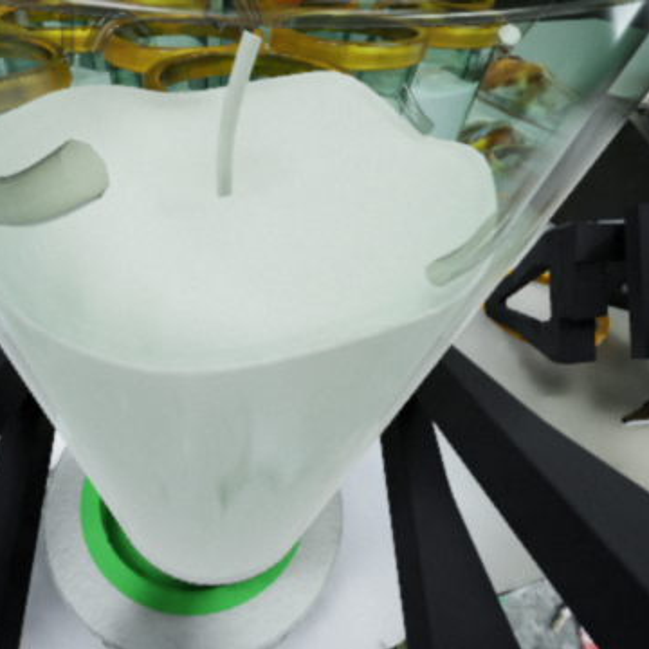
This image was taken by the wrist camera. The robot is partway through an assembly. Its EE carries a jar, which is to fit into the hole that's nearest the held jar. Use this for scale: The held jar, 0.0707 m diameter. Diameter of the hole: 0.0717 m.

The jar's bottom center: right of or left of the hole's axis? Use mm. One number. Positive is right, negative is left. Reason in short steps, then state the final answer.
Bottom at (214, 474), hole at (194, 487)
Gap along the axis ≈ 13.7 mm
Pushed straight in, it lands at (213, 491)
Its miss has a component of 18.6 px right
Scale that way ≈ 2.61 px/mm
Offset = 18.6 / 2.61 = 7.1 mm
Answer: 7.1
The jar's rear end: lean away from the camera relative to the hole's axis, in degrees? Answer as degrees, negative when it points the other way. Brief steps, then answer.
If it were straight, the jar would be seen about 26° from end-on
It's seen about 20° from end-on
Its rear end leans 26 - 20 = 6° toward the camera, so its bottom points away from the camera
Answer: -6
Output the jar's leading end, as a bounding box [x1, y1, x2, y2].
[114, 389, 312, 586]
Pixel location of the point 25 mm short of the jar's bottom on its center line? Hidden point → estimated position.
(215, 446)
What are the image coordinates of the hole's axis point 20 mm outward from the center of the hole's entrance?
(193, 462)
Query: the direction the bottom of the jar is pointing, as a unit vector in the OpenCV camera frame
[-0.03, 0.57, 0.82]
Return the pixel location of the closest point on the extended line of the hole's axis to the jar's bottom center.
(194, 470)
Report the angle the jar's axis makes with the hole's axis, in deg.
7
